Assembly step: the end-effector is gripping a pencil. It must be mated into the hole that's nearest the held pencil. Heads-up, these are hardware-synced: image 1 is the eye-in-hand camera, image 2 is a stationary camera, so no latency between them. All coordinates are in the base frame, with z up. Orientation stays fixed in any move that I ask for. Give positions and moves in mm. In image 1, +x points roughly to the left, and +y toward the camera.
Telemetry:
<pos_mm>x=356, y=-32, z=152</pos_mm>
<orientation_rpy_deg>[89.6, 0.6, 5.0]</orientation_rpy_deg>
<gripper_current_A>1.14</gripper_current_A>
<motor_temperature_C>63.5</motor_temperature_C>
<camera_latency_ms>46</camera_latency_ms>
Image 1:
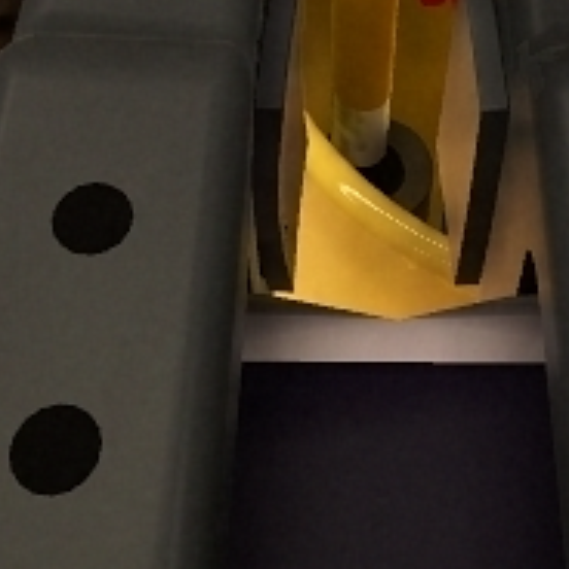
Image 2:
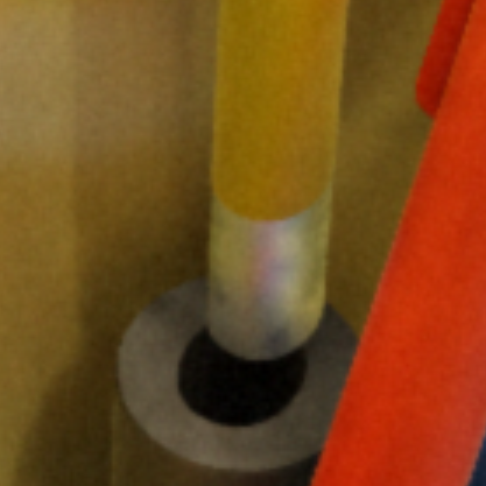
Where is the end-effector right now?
x=356, y=-32, z=152
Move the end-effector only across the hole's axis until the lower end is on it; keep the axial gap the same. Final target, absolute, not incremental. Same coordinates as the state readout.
x=354, y=-29, z=152
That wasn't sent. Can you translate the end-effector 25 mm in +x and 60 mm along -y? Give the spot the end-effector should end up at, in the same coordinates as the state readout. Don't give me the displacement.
x=381, y=-92, z=152
